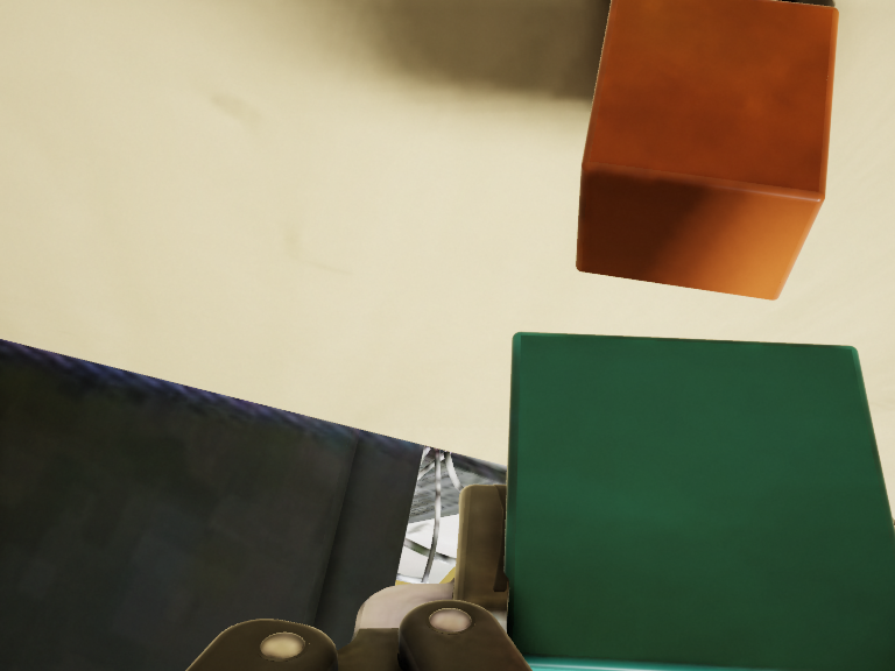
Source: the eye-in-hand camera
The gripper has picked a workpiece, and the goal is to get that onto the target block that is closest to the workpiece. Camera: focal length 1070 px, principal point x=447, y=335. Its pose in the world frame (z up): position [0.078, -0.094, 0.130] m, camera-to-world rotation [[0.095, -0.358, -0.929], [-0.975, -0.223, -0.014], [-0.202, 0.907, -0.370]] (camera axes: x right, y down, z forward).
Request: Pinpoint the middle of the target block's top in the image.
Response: x=686, y=240
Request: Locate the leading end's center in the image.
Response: x=661, y=422
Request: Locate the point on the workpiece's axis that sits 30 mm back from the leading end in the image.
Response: x=671, y=595
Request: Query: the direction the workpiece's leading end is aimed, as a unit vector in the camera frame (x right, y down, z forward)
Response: [0.07, -0.81, 0.59]
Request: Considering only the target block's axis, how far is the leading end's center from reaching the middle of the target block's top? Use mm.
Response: 34.5 mm
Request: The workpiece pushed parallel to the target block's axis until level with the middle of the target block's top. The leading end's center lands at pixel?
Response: x=686, y=239
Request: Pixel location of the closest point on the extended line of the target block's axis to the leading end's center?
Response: x=662, y=423
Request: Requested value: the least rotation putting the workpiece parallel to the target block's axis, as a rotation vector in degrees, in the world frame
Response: [-6, -14, 0]
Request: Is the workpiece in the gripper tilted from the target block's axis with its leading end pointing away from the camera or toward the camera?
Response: away
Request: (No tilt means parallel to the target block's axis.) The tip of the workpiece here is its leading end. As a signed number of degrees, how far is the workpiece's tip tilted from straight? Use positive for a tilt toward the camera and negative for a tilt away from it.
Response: -13°
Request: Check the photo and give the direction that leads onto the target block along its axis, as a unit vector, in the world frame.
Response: [0.00, 0.00, -1.00]
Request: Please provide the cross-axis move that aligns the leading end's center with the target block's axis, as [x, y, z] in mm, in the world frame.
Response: [-0.4, -0.1, 0.0]
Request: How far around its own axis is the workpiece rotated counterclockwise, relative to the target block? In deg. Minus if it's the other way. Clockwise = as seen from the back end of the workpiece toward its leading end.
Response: -1
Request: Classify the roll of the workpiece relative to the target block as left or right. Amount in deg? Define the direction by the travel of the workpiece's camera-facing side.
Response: right, 1°
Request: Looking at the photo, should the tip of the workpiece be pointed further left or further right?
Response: It should be pointed further right.
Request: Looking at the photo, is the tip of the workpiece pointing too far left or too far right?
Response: It's pointing too far left.
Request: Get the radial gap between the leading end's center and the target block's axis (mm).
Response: 0.5 mm
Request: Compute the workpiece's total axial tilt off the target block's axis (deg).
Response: 16°
